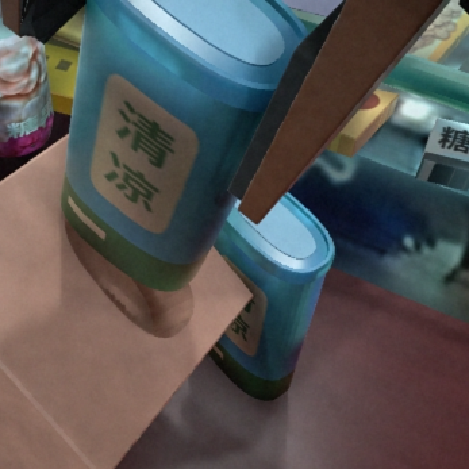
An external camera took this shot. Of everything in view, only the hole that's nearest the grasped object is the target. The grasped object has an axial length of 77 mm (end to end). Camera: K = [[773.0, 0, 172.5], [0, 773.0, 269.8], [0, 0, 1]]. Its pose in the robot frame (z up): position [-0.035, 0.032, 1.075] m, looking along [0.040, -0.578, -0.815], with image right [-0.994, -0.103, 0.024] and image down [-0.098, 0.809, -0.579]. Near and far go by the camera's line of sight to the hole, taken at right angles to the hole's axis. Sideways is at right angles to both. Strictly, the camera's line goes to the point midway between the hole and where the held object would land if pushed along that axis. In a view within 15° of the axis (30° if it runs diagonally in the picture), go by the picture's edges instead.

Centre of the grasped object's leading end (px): (131, 229)
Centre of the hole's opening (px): (131, 263)
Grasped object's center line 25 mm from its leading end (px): (148, 175)
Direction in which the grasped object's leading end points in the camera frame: [-0.19, 0.42, 0.89]
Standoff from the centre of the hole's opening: 7.5 mm
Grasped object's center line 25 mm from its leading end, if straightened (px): (190, 186)
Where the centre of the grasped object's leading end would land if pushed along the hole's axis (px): (115, 240)
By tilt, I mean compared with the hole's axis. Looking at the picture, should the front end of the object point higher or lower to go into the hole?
higher
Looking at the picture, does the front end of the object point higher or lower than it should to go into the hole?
lower
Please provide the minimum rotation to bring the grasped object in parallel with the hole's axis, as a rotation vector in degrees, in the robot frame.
[1, -23, 4]
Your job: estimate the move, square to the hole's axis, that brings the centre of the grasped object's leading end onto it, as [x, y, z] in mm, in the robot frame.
[-4.5, 4.1, -3.6]
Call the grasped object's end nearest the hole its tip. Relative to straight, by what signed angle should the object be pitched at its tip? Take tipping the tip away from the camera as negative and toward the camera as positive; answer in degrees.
+17°
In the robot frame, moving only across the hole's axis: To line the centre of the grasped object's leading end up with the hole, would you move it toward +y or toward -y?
+y
